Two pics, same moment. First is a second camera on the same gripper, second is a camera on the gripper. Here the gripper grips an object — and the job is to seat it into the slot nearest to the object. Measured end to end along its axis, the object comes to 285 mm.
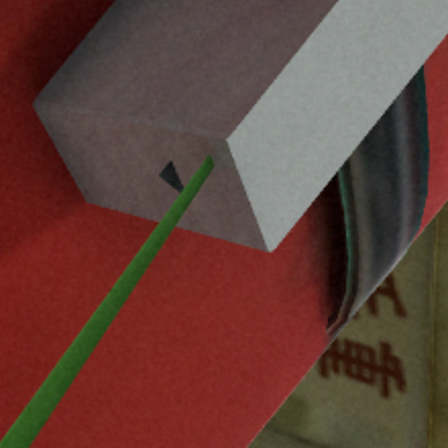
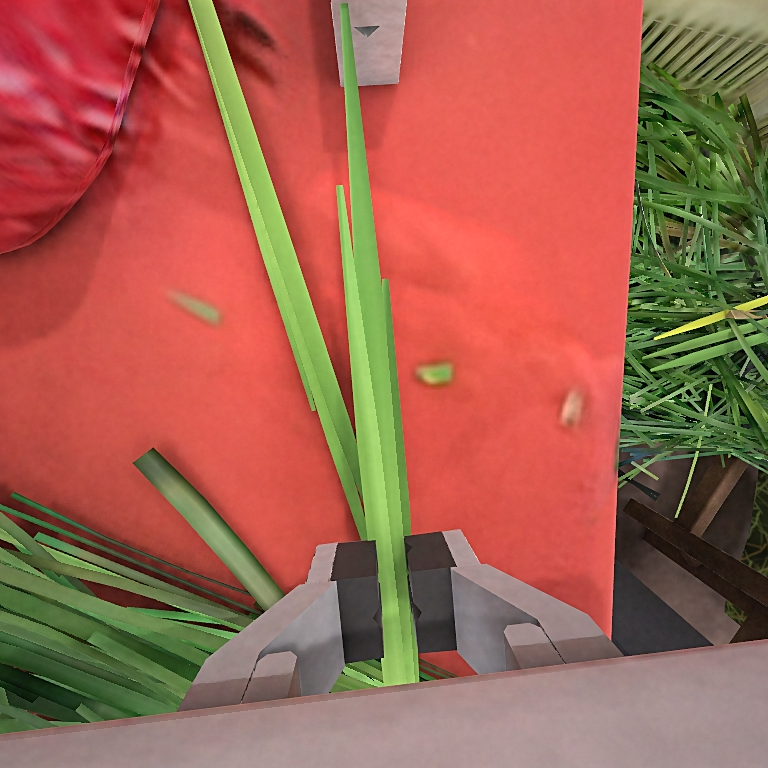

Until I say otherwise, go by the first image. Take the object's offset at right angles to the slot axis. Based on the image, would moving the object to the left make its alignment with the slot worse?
No
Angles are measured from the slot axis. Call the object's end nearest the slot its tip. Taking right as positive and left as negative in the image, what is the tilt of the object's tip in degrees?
-3°
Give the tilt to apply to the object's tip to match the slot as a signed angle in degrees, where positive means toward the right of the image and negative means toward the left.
+3°
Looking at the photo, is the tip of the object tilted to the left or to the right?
To the left.
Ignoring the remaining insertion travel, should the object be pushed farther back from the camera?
Yes.
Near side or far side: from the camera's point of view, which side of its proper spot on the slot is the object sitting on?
Near side
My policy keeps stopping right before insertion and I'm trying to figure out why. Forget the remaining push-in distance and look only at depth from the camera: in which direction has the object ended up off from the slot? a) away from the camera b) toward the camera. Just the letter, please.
b
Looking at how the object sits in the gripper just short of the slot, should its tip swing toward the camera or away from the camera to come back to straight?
Its tip should swing 3° toward the camera.
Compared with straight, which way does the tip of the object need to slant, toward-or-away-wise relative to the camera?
Toward the camera
